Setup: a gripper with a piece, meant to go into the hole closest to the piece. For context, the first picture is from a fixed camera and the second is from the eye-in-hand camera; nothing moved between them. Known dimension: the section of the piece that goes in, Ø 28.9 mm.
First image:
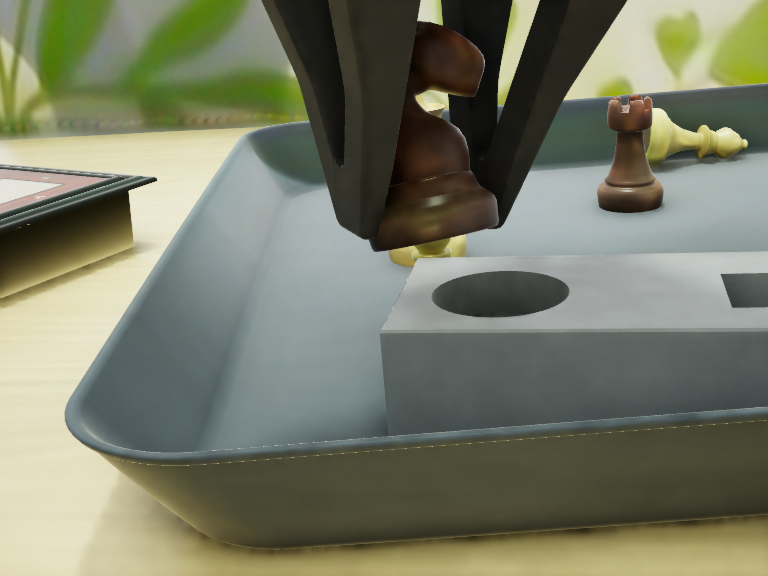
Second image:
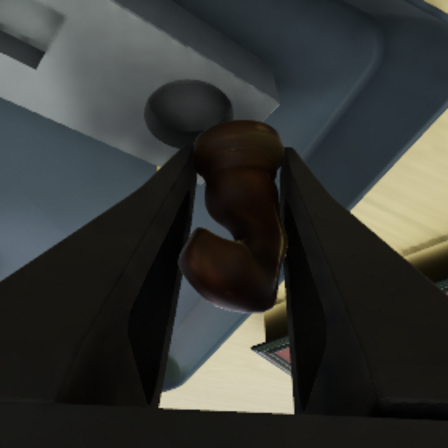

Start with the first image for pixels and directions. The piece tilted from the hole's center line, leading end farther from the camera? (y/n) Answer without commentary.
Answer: no
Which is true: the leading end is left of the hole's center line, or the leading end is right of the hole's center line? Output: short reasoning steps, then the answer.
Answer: Leading end at (435,238), hole at (499,292)
Gap along the axis ≈ 16.2 mm
Pushed straight in, it lands at (440,308)
Its miss has a component of 60.2 px left
Scale that way ≈ 4.47 px/mm
Offset = 60.2 / 4.47 = 13.5 mm
Answer: left
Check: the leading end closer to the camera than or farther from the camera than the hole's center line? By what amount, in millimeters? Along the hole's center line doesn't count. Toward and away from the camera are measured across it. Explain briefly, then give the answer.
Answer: The first image: leading end at (435,238), hole at (499,292)
The second image: leading end at (237,144), hole at (189,116)
Let g be the gap along the axis, d the offset away from the first image's camera, and s the offset to the right in the first image
s ≈ -13.5 mm
In the first image it looks 12.3 mm out along the axis: 0.94 g + 0.34 d + 0.01 s = 12.3
In the second image it looks 8.0 mm out along the axis: 0.61 g + 0.73 d - 0.31 s = 8.0
Solving: g = 16.2 mm, d = -8.4 mm
Answer: 8.4 mm closer
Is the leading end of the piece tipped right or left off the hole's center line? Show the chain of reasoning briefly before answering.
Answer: Leading end at (435,238)
30 mm back along its center line: (406,101)
If it were straight, that would be at (426,99)
The difference has a component of 21.7 px left
At about 4.76 px/mm, that's 21.7 / 4.76 = 4.6 mm
Its rear end leans asin(4.6 / 30) = 9° that way, so its leading end points right
Answer: right
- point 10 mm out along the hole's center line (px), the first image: (497,250)
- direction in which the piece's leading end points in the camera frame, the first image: [0.21, 0.97, 0.08]
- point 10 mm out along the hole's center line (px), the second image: (188,135)
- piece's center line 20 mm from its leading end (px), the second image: (243,204)
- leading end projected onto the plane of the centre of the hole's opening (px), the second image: (234,113)
